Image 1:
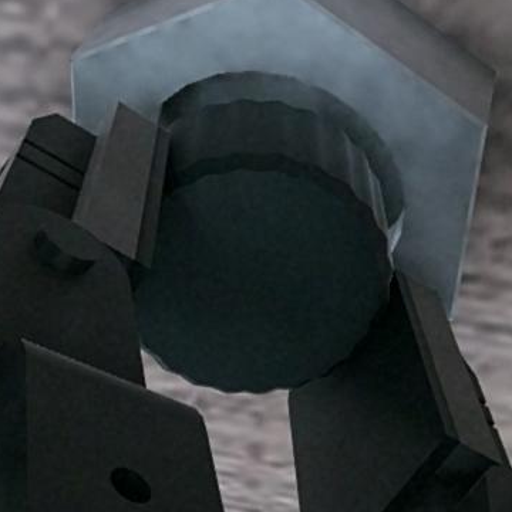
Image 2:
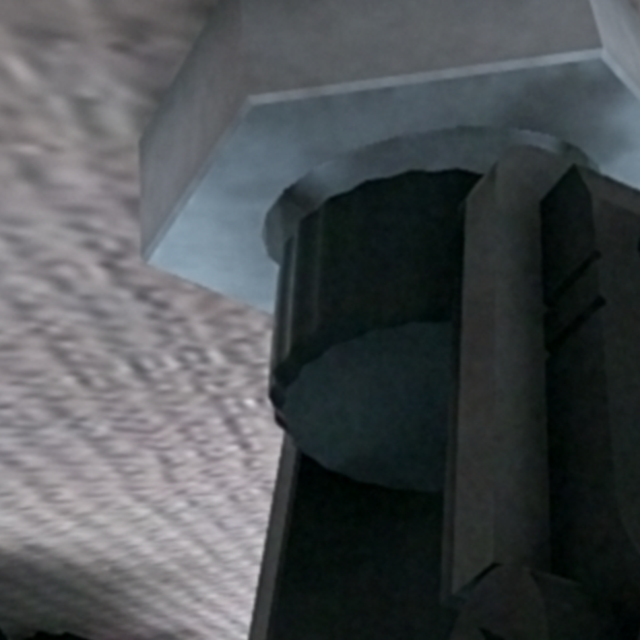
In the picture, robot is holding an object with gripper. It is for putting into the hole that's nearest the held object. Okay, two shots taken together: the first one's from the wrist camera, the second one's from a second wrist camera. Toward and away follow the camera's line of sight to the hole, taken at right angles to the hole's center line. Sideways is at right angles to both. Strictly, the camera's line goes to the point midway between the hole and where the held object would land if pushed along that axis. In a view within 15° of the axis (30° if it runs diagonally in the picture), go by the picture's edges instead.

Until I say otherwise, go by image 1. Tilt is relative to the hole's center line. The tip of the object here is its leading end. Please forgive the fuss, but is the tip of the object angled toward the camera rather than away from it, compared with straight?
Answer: No
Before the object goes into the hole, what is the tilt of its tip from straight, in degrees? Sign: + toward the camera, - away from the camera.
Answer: -11°
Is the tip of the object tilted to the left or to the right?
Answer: The tip is tilted to the left.
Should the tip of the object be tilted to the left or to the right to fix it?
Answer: The tip should be tilted to the right.
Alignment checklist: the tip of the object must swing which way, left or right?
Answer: right
